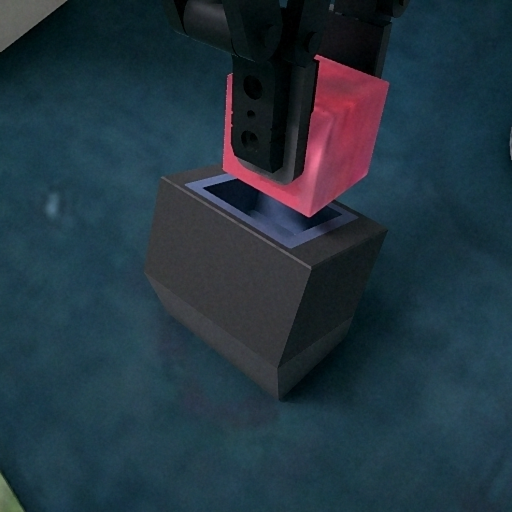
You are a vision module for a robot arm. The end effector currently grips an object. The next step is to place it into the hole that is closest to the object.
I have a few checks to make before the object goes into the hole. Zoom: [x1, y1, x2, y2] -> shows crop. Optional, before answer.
[160, 60, 430, 330]
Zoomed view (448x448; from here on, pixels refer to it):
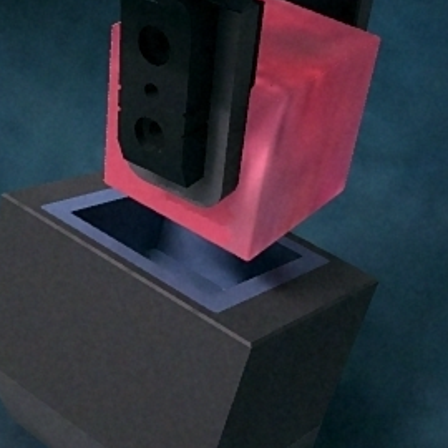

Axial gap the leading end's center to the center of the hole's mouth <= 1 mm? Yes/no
No

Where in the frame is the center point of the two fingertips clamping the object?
[244, 114]

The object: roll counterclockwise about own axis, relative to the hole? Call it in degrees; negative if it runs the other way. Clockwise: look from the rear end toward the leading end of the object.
1

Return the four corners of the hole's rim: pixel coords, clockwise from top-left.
[69, 212], [172, 184], [303, 256], [210, 296]

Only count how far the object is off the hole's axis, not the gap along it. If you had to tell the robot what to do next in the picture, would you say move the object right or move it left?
I'd say move it left.

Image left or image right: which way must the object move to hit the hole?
Image left

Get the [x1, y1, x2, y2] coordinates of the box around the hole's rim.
[69, 184, 303, 296]

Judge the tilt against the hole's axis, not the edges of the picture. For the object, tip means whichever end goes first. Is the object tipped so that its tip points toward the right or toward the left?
Its tip points toward the right.

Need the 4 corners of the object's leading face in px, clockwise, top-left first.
[102, 183], [206, 123], [344, 190], [247, 263]

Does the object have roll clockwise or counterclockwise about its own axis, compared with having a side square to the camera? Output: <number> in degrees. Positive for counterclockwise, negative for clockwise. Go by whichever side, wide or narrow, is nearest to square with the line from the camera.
-32

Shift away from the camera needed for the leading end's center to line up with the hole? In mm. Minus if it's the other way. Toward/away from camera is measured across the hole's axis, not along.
2.2

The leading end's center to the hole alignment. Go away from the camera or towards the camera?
Away

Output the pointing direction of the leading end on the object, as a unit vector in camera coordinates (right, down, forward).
[-0.08, 0.74, 0.66]

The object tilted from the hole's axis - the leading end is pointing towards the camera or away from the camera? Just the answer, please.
Away

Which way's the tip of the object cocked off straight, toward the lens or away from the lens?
Away

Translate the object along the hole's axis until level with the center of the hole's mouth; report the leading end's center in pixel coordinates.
[207, 244]

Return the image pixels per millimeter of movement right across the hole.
4.7

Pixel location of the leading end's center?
[225, 186]

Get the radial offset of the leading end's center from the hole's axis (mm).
4.9 mm
